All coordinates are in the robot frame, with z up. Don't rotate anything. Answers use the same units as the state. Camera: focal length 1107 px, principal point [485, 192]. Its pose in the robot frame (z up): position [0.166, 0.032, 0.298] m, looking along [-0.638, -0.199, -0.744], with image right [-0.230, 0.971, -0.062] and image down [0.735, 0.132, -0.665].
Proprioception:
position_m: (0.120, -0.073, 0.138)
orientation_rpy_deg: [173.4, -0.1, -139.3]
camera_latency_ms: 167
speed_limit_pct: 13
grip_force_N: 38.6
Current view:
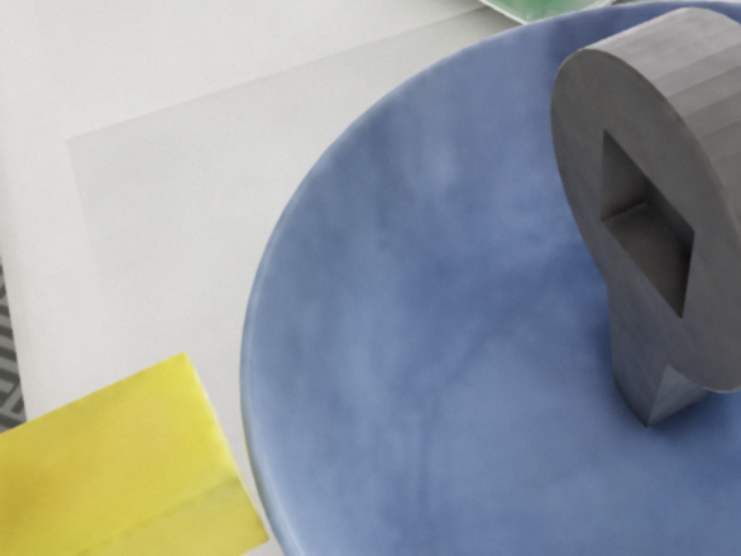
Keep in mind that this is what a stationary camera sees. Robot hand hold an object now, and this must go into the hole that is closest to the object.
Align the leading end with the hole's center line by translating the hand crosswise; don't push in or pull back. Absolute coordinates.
(0.118, -0.075, 0.140)
